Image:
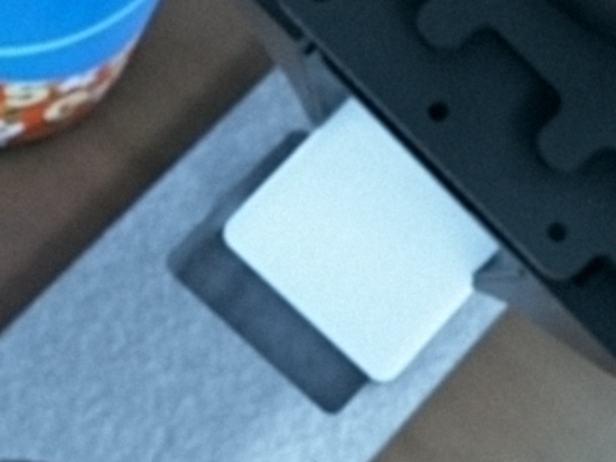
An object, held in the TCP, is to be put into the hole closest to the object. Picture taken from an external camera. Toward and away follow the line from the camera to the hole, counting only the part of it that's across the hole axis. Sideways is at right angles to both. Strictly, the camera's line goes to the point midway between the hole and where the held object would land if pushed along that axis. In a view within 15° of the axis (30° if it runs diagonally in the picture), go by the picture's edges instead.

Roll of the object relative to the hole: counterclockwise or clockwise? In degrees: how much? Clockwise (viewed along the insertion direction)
0°
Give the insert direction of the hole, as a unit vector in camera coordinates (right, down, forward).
[-0.26, 0.41, 0.87]
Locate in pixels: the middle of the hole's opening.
[315, 268]
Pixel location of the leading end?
[366, 239]
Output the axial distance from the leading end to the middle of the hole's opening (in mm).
3
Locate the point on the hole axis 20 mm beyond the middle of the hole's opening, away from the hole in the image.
[353, 219]
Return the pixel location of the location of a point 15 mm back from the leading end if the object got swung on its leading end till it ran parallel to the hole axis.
[396, 202]
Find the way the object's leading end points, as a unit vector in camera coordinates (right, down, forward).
[-0.23, 0.34, 0.91]
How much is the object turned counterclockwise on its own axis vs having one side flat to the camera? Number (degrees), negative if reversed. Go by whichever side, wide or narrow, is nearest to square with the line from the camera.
-1
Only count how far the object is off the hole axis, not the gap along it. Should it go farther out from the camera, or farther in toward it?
Farther in toward the camera, 9 mm.
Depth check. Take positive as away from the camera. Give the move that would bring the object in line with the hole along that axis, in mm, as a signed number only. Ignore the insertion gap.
-9
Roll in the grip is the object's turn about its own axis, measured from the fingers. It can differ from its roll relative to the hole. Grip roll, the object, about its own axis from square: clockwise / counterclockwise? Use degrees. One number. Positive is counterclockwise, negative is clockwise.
3
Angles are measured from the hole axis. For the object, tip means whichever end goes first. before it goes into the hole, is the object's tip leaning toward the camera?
no
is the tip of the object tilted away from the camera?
yes
